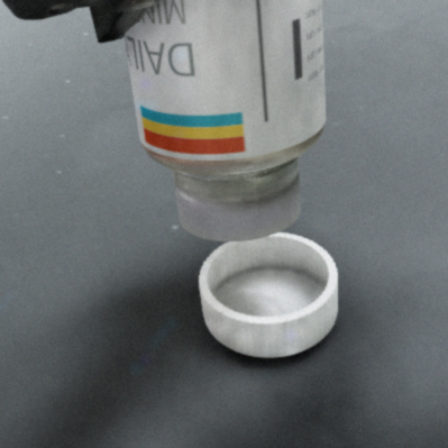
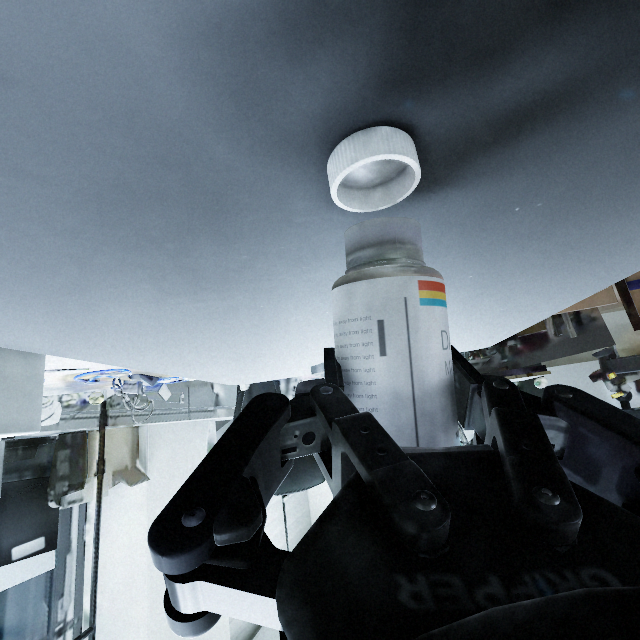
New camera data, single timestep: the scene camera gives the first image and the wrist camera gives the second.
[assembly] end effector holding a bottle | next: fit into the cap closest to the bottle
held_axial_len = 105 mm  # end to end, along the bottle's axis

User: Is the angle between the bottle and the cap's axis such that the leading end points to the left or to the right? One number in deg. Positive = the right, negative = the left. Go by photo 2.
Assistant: +6
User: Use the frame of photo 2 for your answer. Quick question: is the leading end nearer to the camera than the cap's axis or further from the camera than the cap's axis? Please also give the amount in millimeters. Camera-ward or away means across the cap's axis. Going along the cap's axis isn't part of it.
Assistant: 11.6 mm further
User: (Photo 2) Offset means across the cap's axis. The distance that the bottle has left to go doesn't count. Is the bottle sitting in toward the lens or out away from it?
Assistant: out
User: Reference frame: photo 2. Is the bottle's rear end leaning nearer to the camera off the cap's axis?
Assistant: no
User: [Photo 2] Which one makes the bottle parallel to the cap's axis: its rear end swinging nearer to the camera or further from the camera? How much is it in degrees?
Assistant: 8° nearer
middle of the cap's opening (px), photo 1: (267, 274)
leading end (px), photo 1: (239, 212)
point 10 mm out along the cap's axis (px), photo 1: (265, 247)
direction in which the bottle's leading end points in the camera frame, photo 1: [0.13, 0.88, 0.45]
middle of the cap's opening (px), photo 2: (375, 187)
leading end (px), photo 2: (381, 231)
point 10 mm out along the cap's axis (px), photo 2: (379, 206)
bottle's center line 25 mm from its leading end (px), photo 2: (385, 284)
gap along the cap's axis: 15.8 mm
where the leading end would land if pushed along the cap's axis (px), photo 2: (375, 201)
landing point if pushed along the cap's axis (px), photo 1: (243, 254)
